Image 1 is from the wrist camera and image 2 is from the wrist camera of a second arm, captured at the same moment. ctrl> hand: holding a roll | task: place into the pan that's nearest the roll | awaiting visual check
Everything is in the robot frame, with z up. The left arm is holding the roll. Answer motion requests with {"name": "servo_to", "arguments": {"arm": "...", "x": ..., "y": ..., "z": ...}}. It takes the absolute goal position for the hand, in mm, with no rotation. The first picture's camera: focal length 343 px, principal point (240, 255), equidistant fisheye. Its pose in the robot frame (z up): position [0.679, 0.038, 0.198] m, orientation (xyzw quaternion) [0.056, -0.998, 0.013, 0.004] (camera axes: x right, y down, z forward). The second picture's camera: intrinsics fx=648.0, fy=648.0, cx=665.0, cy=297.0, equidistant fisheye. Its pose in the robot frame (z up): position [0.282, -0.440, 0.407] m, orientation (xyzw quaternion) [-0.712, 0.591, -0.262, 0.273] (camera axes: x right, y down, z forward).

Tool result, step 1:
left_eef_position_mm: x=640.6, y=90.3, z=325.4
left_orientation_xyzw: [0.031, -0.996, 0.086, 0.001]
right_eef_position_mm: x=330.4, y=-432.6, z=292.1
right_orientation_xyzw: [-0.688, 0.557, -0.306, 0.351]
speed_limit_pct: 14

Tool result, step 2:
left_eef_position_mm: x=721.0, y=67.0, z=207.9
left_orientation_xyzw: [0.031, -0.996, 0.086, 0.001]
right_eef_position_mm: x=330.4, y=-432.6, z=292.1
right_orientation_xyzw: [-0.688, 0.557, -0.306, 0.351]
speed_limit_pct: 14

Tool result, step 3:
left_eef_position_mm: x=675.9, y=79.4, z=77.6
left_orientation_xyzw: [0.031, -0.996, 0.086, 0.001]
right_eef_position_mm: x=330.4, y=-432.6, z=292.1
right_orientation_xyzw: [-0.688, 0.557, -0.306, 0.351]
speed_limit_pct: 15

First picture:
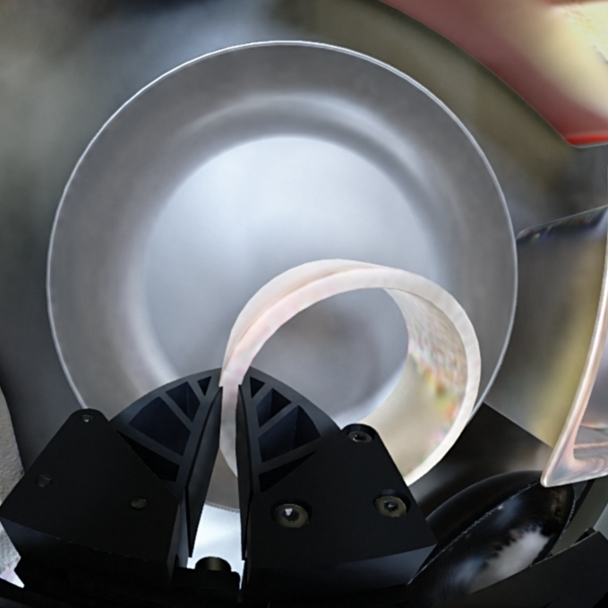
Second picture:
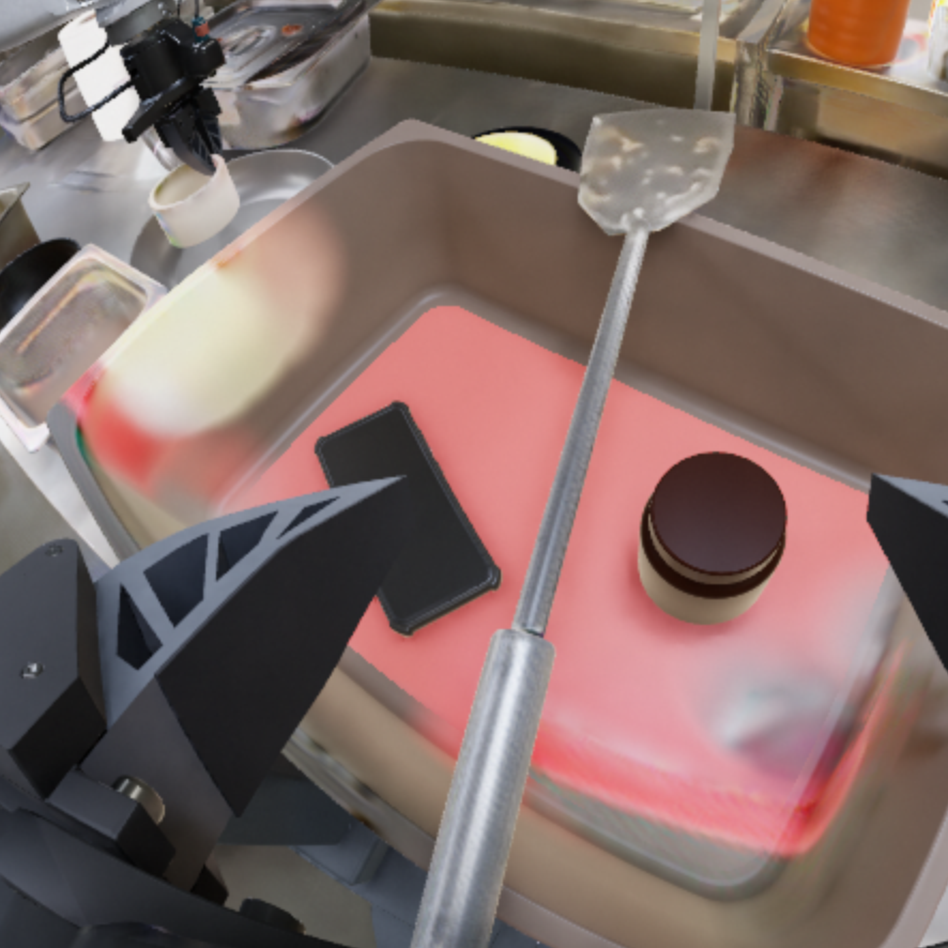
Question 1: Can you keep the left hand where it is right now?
{"name": "servo_to", "arguments": {"arm": "left", "x": 675.9, "y": 79.4, "z": 77.6}}
